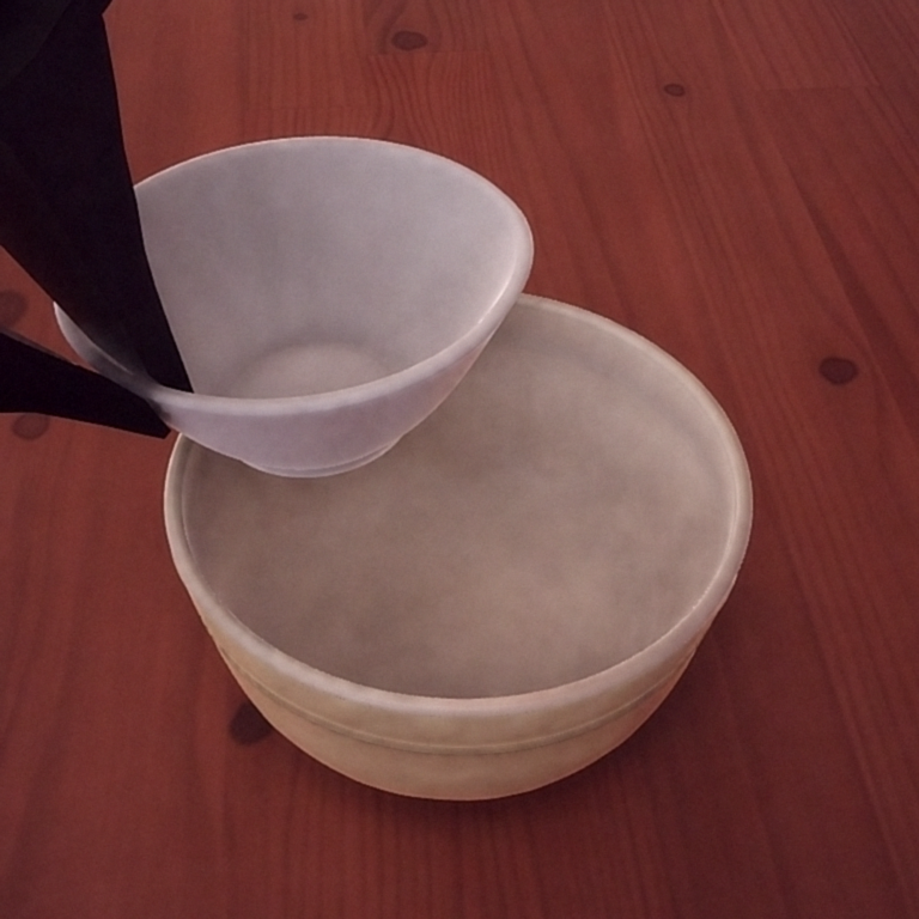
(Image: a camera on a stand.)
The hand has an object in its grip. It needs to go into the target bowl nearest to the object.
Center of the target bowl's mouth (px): [458, 469]
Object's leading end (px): [316, 411]
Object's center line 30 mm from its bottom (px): [298, 291]
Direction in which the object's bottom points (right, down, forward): [0.05, 0.74, 0.68]
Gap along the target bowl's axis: 2 mm
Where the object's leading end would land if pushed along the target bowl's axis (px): [317, 418]
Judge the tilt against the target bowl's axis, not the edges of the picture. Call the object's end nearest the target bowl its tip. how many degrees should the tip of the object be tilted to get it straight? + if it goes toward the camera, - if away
-3°
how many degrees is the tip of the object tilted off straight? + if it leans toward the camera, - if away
+3°
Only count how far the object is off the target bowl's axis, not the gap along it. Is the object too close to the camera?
No.
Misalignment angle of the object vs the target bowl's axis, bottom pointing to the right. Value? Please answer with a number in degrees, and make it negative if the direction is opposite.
3
